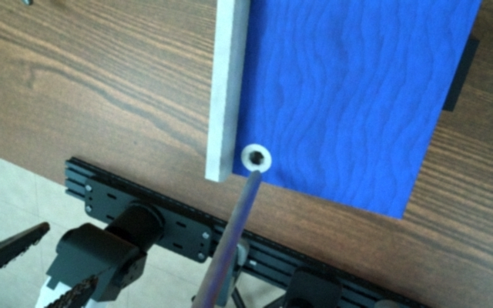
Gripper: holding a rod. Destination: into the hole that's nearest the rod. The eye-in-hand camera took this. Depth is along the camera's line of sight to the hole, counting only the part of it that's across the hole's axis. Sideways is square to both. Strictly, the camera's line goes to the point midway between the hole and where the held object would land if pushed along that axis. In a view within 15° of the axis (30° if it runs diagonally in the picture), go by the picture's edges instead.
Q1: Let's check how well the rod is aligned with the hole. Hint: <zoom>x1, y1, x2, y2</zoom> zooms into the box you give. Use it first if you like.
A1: <zoom>200, 120, 300, 220</zoom>
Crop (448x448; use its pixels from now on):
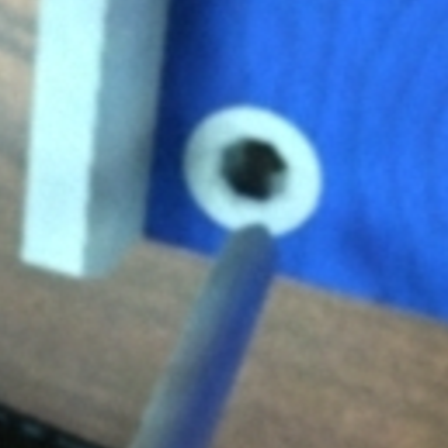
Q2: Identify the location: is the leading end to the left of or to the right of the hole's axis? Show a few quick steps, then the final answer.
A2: Leading end at (258, 233), hole at (251, 172)
Gap along the axis ≈ 11.8 mm
Pushed straight in, it lands at (286, 191)
Its miss has a component of 39.5 px to the right
Scale that way ≈ 7.88 px/mm
Offset = 39.5 / 7.88 = 5.0 mm
Final answer: right
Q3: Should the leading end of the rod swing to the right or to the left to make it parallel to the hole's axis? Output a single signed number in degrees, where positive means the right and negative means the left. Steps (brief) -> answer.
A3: Leading end at (258, 233)
30 mm back along its center line: (202, 368)
If it were straight, that would be at (174, 359)
The difference has a component of 28.6 px to the right
At about 9.44 px/mm, that's 28.6 / 9.44 = 3.0 mm
Its back end leans asin(3.0 / 30) = 6° that way, so its leading end points to the left
Final answer: 6
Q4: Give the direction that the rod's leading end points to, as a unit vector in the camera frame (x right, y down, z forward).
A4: [0.22, -0.44, 0.87]
